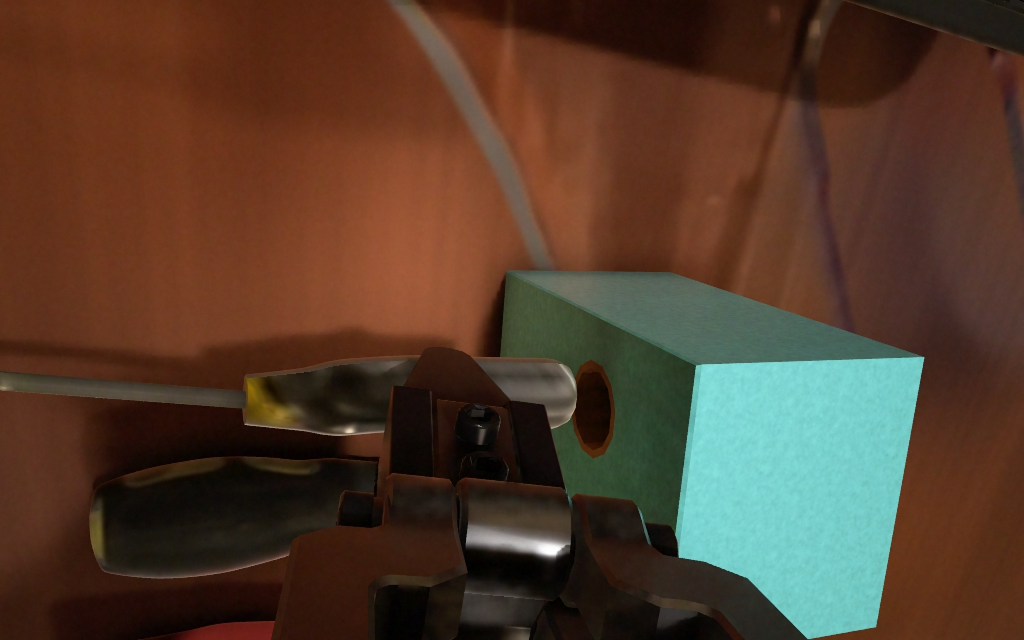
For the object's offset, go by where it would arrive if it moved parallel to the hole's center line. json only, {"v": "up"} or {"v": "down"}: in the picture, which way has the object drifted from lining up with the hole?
{"v": "up"}
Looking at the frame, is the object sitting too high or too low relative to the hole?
Too high
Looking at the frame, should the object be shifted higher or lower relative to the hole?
Lower
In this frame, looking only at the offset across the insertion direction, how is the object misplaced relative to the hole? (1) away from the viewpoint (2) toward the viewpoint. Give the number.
2
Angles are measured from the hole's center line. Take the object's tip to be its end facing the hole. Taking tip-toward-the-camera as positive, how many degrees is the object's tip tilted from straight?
-2 degrees
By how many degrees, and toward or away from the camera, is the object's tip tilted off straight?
2 degrees, away from the camera.
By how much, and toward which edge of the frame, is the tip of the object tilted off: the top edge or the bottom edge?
3° toward the bottom edge
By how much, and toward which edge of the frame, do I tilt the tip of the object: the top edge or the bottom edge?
3° toward the top edge
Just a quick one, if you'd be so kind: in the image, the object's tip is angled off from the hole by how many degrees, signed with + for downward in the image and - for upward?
+3°
